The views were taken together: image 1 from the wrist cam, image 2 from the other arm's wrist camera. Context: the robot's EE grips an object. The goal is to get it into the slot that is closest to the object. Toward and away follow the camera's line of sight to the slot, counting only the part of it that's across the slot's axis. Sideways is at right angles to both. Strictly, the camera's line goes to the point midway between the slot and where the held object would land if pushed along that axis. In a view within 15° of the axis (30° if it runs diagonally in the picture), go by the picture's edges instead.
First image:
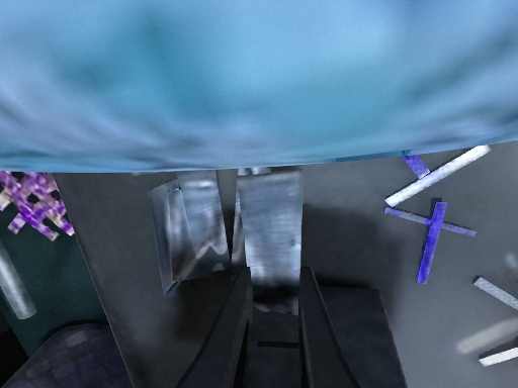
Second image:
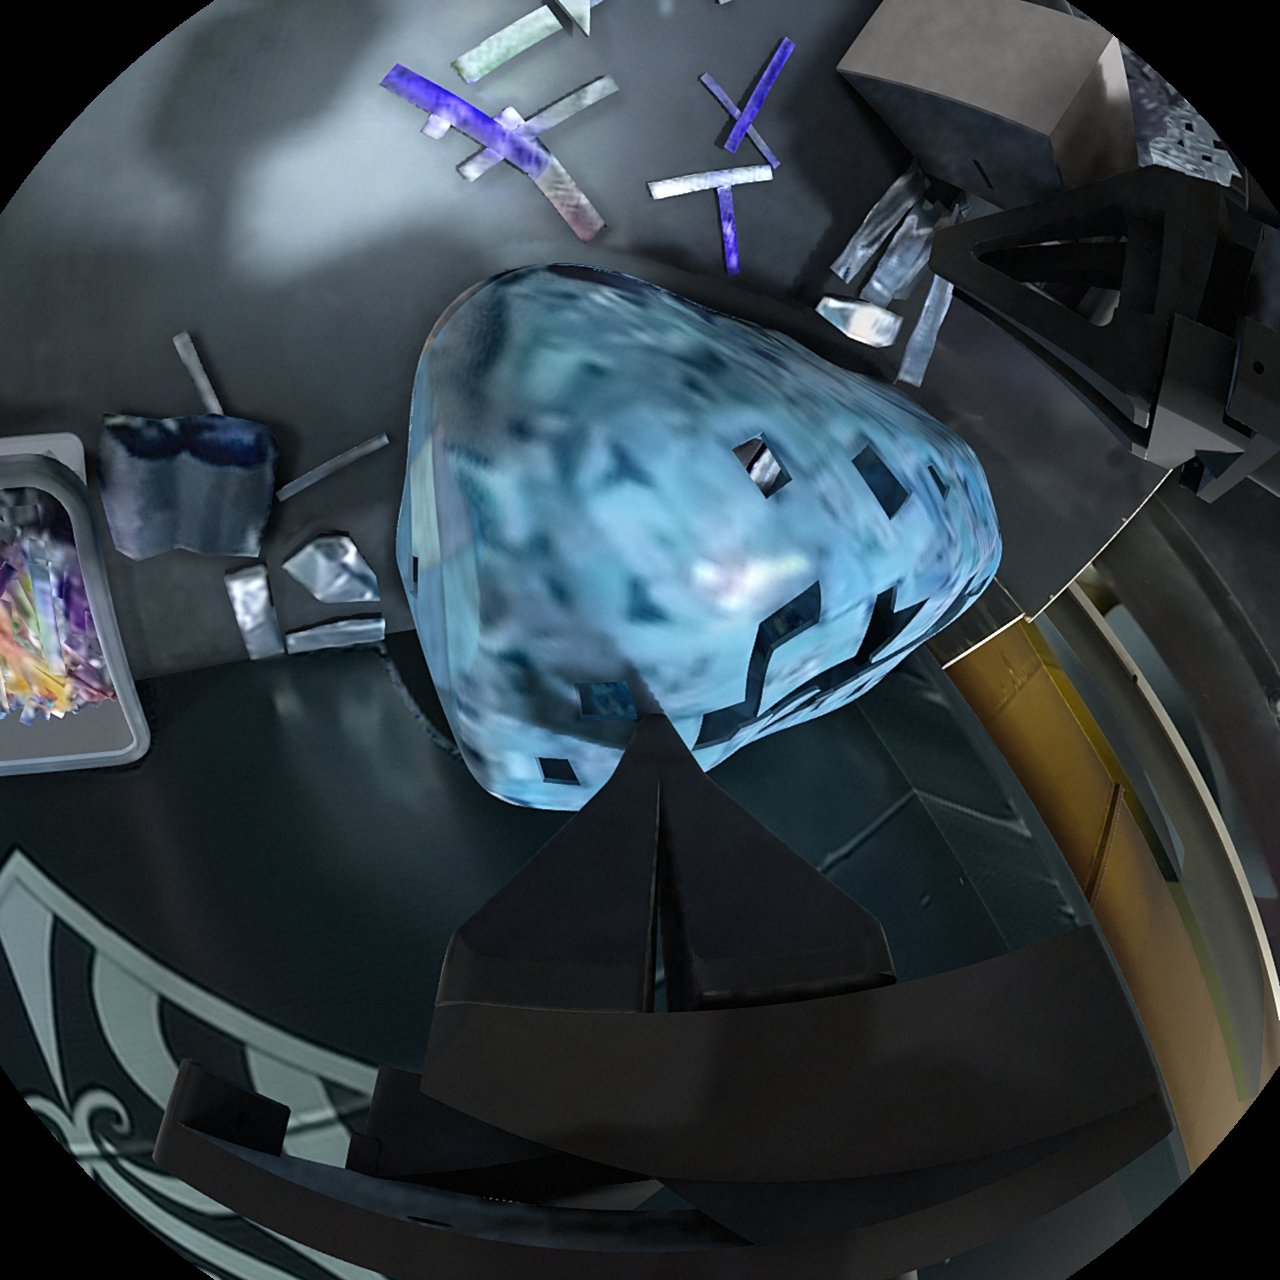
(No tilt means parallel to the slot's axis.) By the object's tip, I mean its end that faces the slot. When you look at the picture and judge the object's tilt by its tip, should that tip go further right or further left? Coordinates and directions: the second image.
The tip should go further right.

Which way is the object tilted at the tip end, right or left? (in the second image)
Left

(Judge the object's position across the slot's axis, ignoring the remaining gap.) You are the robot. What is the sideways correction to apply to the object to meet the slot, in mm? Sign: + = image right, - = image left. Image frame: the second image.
-2 mm

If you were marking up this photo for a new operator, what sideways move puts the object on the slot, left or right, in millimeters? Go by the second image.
Left, 2 mm

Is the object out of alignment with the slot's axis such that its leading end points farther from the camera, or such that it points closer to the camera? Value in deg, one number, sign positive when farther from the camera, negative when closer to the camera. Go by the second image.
9

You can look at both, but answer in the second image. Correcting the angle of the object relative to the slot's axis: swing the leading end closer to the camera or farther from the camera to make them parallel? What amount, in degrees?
9 degrees closer
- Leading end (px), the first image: (275, 313)
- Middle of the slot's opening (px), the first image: (280, 344)
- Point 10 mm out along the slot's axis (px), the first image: (280, 325)
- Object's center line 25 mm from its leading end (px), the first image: (273, 270)
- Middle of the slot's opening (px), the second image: (983, 174)
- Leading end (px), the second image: (964, 216)
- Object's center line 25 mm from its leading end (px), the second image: (945, 279)
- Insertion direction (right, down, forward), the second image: [0.42, -0.62, -0.66]
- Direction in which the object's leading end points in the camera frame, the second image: [0.27, -0.82, -0.51]
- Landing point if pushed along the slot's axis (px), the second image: (990, 179)
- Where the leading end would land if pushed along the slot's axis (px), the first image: (276, 348)
